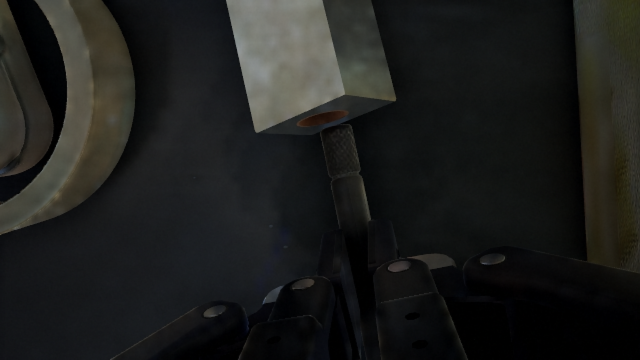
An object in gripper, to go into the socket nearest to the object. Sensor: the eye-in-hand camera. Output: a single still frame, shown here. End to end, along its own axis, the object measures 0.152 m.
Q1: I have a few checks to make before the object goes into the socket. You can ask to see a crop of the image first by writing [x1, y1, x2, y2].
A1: [240, 40, 410, 210]
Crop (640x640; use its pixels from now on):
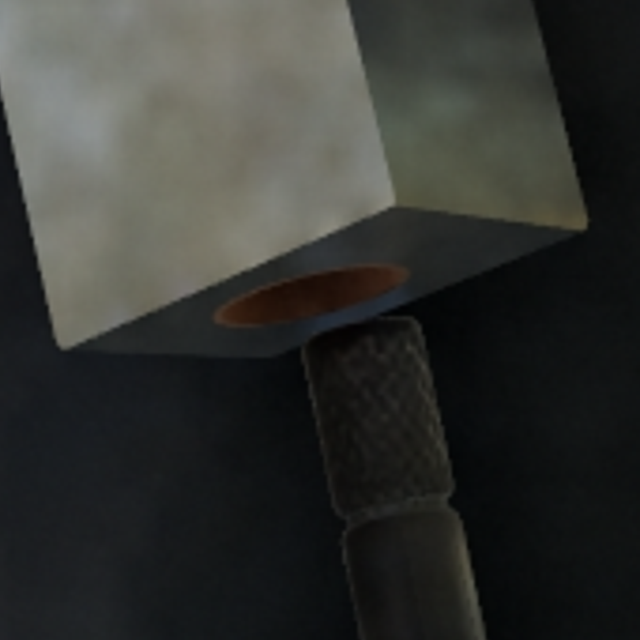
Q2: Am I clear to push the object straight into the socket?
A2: No. Swing the object's tail end 4° closer to the camera, pivoting on its leading end. Shift the object 3 mm left and 8 mm closer to the camera. Then push it straight in.
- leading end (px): (359, 328)
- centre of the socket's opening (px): (311, 296)
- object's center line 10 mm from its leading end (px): (385, 457)
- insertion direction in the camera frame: [-0.23, -0.97, 0.13]
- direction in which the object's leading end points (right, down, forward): [-0.20, -0.98, 0.07]
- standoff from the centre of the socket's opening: 1 mm
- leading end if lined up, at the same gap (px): (315, 313)
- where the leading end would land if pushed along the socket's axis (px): (355, 311)
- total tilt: 4°
